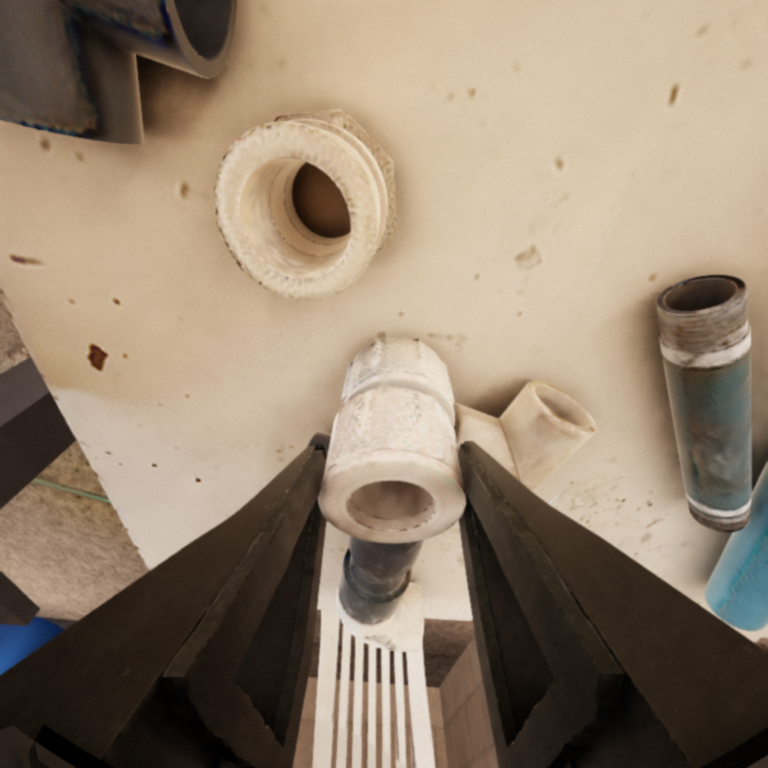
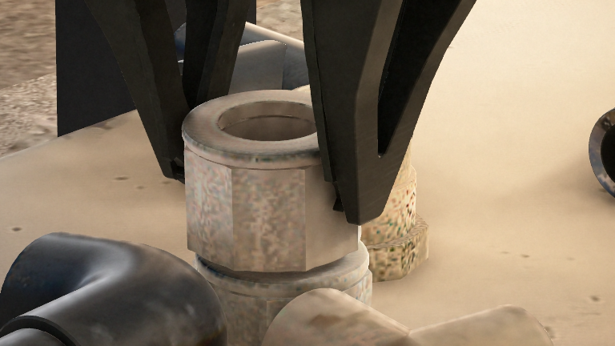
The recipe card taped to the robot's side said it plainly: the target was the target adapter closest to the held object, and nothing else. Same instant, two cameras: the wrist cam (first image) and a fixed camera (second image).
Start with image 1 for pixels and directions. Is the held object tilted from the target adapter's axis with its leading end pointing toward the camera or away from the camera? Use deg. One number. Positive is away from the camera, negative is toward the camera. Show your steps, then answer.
Leading end at [391, 432]
20 mm back along its center line: [391, 485]
If it were straight, that would be at [391, 482]
The difference has a component of 2.8 px away from the camera
At about 2.4 px/mm, that's 2.8 / 2.4 = 1.2 mm
Its rear end leans asin(1.2 / 20) = 3° that way, so its leading end points toward the camera
=> -3
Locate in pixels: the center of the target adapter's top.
[397, 425]
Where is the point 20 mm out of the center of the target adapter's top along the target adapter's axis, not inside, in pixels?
[397, 473]
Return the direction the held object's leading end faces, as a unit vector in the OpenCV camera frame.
[0.02, -0.61, 0.79]
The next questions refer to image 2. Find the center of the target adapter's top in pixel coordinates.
[282, 249]
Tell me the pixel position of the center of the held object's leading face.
[274, 235]
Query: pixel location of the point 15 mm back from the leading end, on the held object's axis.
[273, 171]
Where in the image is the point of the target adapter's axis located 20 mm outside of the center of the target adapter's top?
[283, 162]
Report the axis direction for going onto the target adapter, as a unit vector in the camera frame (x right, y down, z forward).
[-0.02, 0.94, 0.34]
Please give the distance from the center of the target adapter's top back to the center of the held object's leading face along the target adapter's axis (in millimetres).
3.0
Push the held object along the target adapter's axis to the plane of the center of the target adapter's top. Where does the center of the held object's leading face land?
[274, 248]
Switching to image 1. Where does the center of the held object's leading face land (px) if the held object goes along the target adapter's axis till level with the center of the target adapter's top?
[391, 426]
